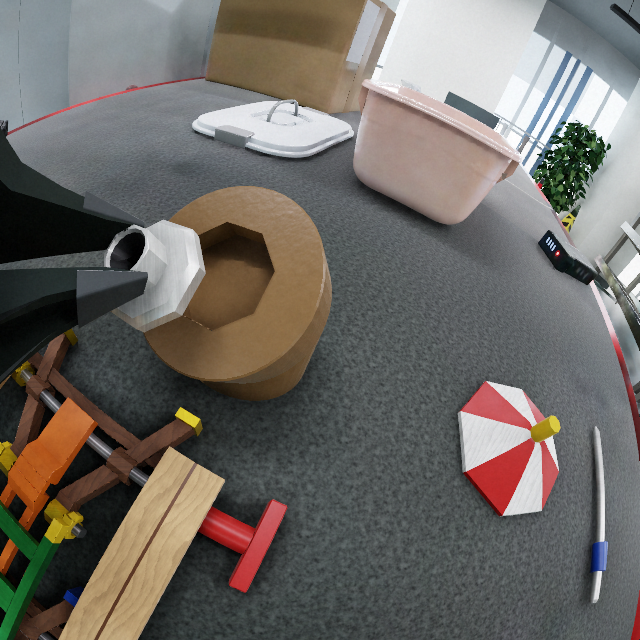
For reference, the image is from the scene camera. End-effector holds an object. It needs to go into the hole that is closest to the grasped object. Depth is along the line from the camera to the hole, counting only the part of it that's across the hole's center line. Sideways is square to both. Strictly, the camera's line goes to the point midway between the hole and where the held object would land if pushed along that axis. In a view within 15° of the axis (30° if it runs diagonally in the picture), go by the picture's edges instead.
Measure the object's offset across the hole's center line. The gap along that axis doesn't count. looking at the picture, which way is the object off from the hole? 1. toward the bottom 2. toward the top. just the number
1
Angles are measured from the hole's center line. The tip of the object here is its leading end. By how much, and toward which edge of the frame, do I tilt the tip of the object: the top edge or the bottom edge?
4° toward the top edge
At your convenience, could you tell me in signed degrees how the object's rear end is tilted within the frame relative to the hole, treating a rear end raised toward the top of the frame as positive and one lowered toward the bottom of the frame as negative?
+4°
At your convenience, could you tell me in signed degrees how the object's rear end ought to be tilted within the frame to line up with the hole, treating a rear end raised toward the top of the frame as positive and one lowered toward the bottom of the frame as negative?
-4°
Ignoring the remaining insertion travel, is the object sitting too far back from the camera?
Yes.
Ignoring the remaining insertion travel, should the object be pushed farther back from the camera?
No.
